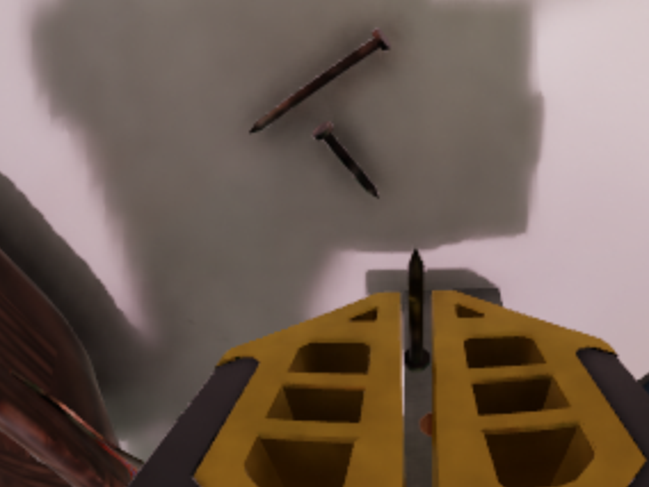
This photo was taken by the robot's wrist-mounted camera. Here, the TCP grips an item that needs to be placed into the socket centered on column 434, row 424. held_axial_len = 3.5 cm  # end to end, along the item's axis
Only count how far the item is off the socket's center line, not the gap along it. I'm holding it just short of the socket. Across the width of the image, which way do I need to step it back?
To the right.
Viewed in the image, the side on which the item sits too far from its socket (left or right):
Left
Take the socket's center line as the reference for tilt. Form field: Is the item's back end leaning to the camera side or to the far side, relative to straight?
The back end leans 7° to the camera side.
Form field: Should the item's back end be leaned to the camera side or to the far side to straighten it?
The back end should be leaned 7° to the far side.
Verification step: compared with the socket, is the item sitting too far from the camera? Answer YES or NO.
YES
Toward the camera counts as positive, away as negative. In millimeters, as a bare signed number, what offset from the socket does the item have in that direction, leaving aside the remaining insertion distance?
-3.4
